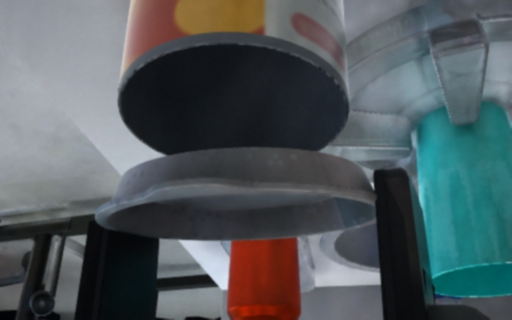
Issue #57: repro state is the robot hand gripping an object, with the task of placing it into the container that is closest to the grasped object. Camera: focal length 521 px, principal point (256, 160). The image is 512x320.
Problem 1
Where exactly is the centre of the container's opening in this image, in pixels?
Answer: (234, 117)
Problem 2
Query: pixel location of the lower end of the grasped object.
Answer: (243, 182)
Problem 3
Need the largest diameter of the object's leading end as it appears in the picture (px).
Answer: 248 px
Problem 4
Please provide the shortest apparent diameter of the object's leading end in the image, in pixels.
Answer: 60 px
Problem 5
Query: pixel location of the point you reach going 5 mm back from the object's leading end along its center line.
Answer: (244, 203)
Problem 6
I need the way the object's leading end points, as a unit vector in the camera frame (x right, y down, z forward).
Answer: [-0.03, -0.96, 0.28]
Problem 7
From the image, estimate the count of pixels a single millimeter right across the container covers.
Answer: 3.7
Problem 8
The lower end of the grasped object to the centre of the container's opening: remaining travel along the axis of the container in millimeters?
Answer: 24.5 mm
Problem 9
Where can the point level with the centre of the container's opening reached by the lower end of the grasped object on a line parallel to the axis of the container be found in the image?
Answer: (245, 96)
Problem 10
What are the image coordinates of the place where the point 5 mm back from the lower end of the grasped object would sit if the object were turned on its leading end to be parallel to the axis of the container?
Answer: (243, 202)
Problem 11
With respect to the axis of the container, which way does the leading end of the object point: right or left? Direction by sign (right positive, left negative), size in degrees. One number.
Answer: -3
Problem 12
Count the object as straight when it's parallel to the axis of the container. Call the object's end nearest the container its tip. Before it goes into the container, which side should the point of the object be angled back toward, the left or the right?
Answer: It should be angled back toward the right.
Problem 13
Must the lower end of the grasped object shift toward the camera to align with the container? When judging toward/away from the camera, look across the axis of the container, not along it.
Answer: no
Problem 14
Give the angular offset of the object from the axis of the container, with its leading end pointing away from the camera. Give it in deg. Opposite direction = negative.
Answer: -12
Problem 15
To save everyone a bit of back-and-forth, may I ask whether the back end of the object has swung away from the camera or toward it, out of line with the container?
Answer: Away
